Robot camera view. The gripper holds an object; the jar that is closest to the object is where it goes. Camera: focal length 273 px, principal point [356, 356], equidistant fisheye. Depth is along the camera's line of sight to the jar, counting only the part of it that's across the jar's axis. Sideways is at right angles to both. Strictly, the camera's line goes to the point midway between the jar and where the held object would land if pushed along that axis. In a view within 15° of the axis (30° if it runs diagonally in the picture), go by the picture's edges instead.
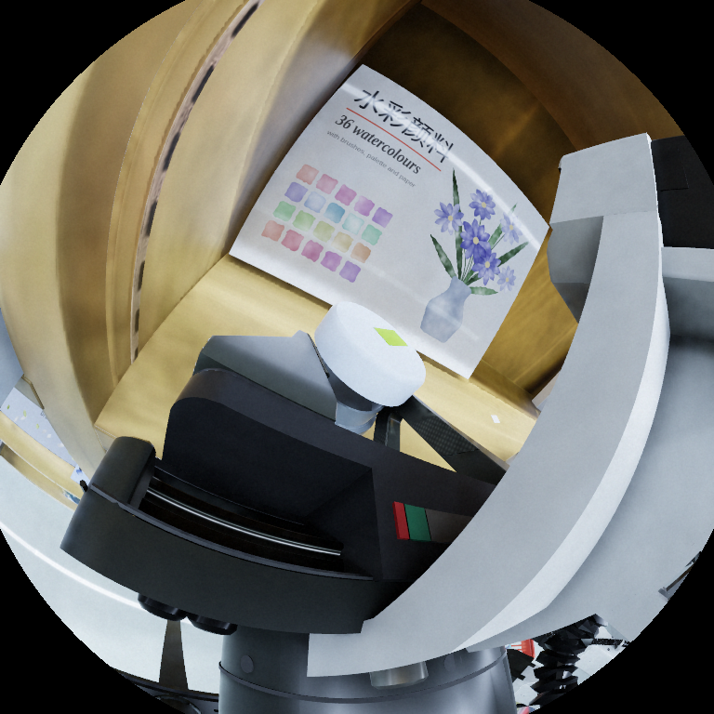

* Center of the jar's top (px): [352, 374]
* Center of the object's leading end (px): [362, 362]
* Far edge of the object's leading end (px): [375, 347]
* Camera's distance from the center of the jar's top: 12.4 cm
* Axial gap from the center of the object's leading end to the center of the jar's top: 13 mm
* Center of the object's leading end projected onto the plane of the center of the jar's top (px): [346, 380]
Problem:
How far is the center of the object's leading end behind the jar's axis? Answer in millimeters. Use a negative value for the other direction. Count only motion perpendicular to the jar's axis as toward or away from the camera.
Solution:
-6
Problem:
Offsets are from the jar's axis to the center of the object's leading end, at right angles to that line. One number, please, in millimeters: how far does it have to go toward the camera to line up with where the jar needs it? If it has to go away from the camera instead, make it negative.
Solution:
-6 mm
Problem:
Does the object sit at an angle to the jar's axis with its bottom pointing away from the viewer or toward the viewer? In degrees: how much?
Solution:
8 degrees toward
